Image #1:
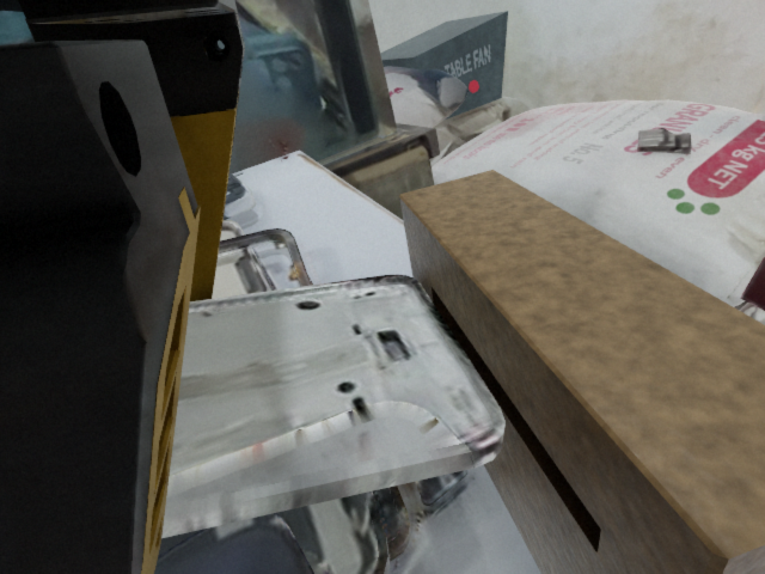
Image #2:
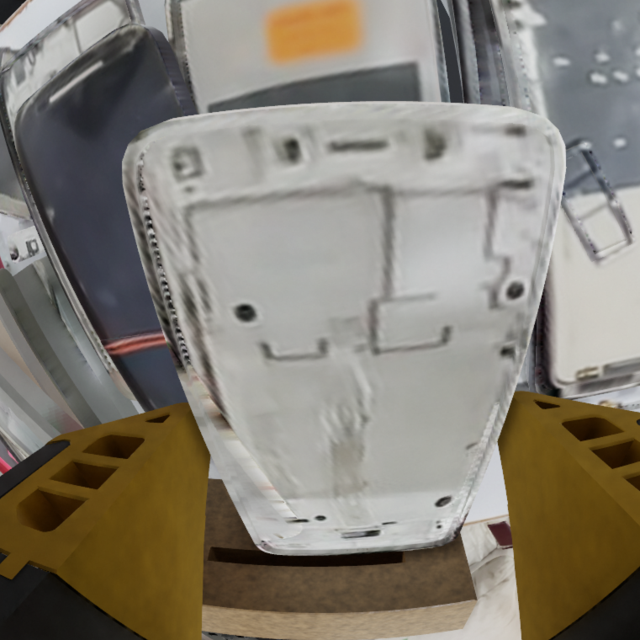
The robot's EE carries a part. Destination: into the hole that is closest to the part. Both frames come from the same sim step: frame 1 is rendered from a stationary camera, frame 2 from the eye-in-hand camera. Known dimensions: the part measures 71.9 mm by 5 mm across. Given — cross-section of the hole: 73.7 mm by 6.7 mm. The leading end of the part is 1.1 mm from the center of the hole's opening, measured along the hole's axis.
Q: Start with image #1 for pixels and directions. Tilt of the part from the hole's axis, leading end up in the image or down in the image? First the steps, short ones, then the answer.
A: Leading end at [452, 341]
50 mm back along its center line: [253, 374]
If it were straight, that would be at [261, 400]
The difference has a component of 25.1 px up in the image
At about 4.17 px/mm, that's 25.1 / 4.17 = 6.0 mm
Its rear end leans asin(6.0 / 50) = 7° that way, so its leading end points down in the image
Answer: down
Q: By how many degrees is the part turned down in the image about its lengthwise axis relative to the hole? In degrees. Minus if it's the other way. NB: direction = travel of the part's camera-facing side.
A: -1
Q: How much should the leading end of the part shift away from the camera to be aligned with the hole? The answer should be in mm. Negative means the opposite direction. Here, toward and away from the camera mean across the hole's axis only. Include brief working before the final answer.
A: Image #1: leading end at [452, 341], hole at [488, 378]
Image #2: leading end at [357, 548], hole at [304, 559]
Let g be the gap along the axis, d the offset away from image #1's camera, and s the offset downward in image #1
s ≈ -10.8 mm
In image #1 it looks 5.5 mm out along the axis: 0.96 g + 0.27 d + 0.02 s = 5.5
In image #2 it looks 20.0 mm across the axis (right is positive): 0.88 d - 0.48 s = 20.0
Solving: g = 1.2 mm, d = 16.8 mm
Answer: -16.8
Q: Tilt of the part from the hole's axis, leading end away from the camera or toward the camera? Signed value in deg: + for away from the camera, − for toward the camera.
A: 5
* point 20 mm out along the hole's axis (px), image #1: [401, 407]
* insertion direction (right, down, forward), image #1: [0.95, -0.28, 0.12]
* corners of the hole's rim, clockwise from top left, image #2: [210, 546], [403, 547], [405, 562], [207, 560]
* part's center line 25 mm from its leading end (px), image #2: [356, 520]
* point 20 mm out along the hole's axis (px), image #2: [296, 530]
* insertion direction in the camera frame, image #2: [0.05, 0.93, 0.37]
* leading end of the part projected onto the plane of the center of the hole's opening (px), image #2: [357, 549]
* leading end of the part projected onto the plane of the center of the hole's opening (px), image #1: [456, 340]
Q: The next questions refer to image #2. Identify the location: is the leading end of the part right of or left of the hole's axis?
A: right
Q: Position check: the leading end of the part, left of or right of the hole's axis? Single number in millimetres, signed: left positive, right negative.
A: -20.1
